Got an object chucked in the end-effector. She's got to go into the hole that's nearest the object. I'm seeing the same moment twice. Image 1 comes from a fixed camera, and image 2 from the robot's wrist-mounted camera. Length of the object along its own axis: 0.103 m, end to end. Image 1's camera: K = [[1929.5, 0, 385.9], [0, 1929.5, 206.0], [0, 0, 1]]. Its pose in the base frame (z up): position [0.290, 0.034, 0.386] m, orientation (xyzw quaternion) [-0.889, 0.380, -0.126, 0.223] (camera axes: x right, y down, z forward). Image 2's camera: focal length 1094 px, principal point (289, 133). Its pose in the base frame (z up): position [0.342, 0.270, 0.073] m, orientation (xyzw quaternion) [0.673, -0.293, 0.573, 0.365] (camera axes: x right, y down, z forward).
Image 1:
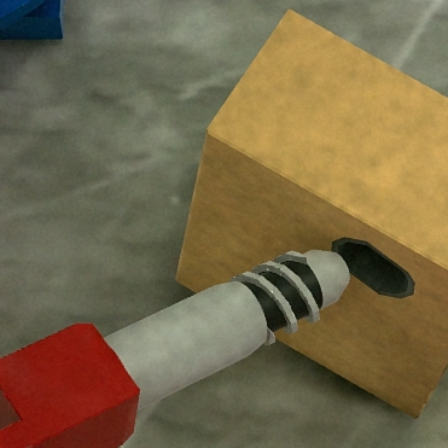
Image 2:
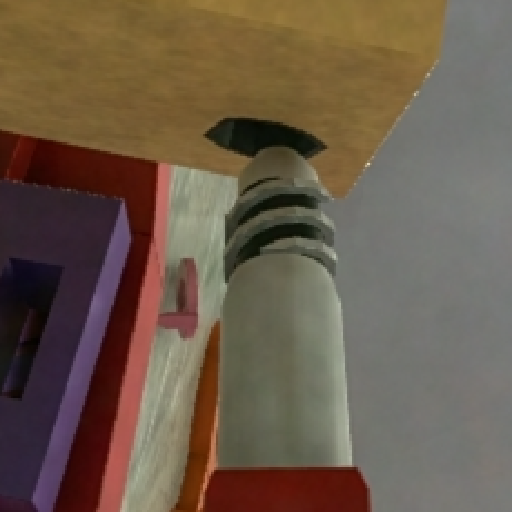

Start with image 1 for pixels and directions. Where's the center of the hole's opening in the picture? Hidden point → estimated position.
(372, 268)
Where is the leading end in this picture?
(340, 267)
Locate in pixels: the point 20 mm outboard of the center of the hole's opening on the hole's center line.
(322, 350)
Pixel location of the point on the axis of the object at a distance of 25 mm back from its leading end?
(230, 320)
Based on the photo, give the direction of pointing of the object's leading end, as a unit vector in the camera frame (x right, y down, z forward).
[0.79, -0.38, 0.48]
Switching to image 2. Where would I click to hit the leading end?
(277, 162)
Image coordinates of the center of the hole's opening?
(264, 141)
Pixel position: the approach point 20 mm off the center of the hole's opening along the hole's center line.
(238, 278)
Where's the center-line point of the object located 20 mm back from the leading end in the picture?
(280, 277)
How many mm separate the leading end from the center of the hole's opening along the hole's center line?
4.3 mm
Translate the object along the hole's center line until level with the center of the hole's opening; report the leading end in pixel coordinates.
(283, 133)
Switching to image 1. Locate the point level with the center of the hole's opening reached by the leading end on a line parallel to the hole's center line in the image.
(351, 250)
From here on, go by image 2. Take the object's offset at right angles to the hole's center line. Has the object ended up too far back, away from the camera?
No
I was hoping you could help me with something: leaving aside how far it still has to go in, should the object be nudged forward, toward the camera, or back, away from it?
back
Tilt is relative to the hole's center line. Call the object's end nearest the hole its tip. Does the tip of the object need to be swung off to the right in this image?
Yes.
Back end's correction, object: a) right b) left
b
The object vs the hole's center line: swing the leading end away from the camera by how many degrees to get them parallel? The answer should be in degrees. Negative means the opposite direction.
-28
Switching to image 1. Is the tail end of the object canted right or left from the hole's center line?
Left
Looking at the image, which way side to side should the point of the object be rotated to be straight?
Left
